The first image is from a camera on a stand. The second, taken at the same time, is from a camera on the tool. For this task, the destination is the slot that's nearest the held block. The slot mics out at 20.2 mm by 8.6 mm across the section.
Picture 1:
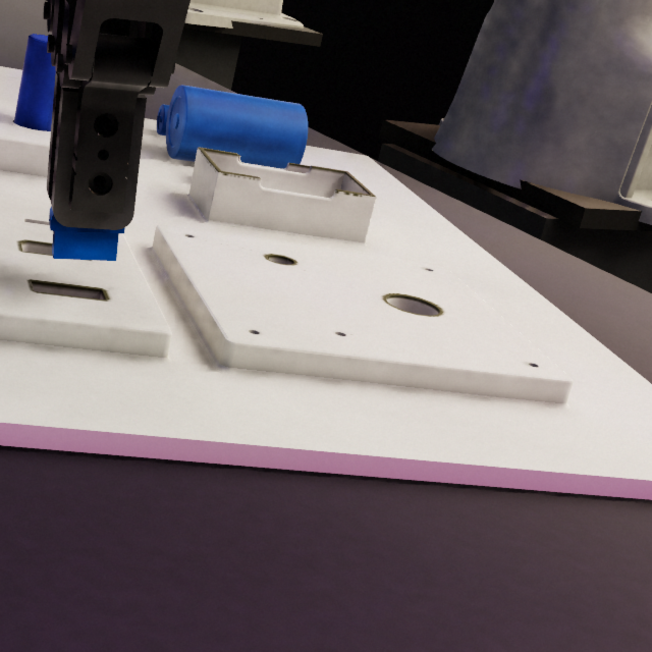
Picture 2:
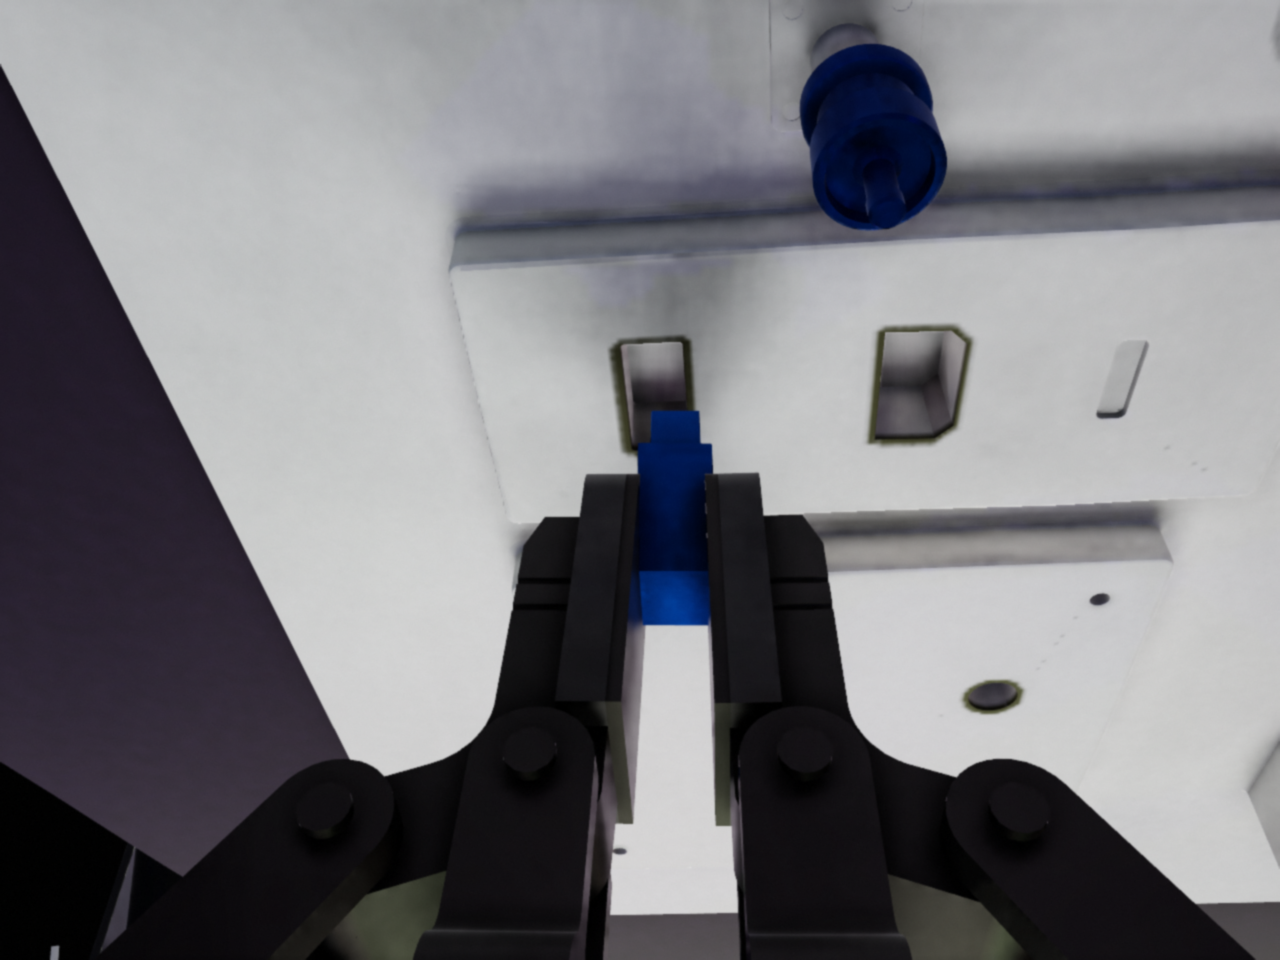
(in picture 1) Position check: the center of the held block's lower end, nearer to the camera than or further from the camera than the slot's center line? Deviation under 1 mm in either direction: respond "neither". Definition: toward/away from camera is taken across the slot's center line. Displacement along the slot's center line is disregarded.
Further
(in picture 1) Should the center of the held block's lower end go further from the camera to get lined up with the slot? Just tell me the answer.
No
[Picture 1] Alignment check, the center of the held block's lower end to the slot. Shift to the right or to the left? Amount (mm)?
Left, 3 mm
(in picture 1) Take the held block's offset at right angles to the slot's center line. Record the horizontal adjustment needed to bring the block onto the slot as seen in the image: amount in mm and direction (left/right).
3 mm left
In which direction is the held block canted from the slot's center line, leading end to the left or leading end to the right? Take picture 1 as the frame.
Right
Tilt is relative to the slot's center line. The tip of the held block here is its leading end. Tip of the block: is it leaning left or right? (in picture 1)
Right.
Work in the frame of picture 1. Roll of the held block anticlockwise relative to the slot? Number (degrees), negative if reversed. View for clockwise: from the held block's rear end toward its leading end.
-1
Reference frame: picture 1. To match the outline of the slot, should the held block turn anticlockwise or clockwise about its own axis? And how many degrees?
Anticlockwise, 1°
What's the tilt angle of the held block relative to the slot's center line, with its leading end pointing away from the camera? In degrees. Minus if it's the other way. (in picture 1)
1
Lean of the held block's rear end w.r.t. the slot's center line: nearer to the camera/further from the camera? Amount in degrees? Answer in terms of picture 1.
Nearer, 1°
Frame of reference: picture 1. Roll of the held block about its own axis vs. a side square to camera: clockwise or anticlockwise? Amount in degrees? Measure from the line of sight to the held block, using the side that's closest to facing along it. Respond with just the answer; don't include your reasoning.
Anticlockwise, 8°
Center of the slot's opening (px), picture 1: (68, 290)
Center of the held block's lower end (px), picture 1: (83, 256)
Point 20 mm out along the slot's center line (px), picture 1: (80, 223)
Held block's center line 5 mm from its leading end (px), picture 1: (85, 239)
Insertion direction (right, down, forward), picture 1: [-0.22, 0.93, 0.30]
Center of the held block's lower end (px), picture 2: (677, 461)
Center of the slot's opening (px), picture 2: (656, 399)
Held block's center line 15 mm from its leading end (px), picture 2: (678, 536)
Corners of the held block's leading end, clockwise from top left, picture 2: (651, 410), (699, 409), (702, 509), (658, 510)
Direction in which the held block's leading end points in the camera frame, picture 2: [0.02, -0.65, 0.76]
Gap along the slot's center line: 10 mm
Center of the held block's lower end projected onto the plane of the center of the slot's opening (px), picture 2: (677, 414)
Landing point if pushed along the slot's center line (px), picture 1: (78, 288)
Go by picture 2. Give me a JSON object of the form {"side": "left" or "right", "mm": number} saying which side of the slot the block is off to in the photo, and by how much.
{"side": "right", "mm": 3}
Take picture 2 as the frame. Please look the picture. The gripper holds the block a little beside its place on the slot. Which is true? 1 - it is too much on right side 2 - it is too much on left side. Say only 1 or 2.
1
